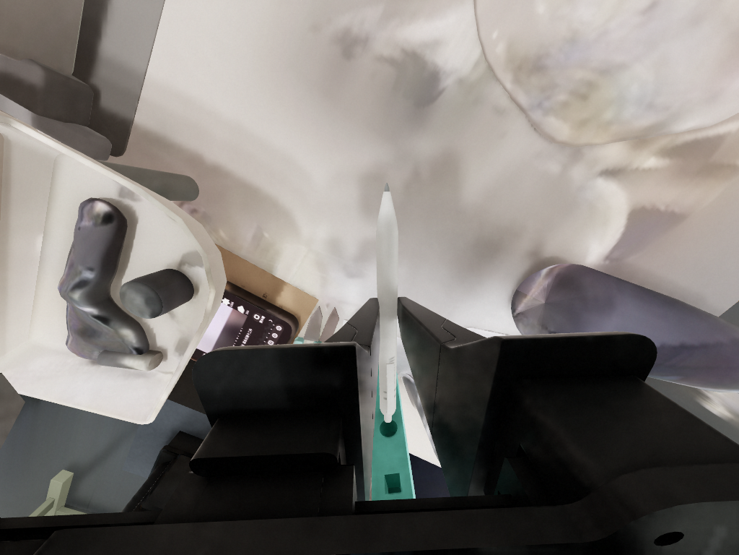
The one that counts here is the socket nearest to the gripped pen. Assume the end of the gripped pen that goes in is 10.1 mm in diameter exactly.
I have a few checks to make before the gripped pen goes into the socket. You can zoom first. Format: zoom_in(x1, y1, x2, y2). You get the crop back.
zoom_in(350, 370, 450, 470)
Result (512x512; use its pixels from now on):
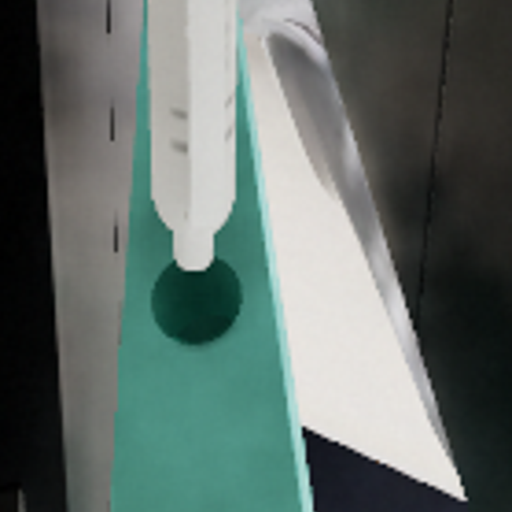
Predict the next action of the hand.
Tilt the gripped pen's tail end 10 degrees left and 3 degrees away from the camera, pivoting on its leading end. Shift the gripped pen 0.8 mm left and 1.7 mm towards the camera. Then push it straight in.
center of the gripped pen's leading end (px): (193, 256)
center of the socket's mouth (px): (196, 297)
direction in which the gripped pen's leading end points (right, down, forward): [0.03, 0.94, 0.34]
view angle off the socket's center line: 37 degrees
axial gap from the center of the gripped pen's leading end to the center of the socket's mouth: 4.7 mm
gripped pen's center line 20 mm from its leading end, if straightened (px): (164, 135)
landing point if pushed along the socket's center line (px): (199, 283)
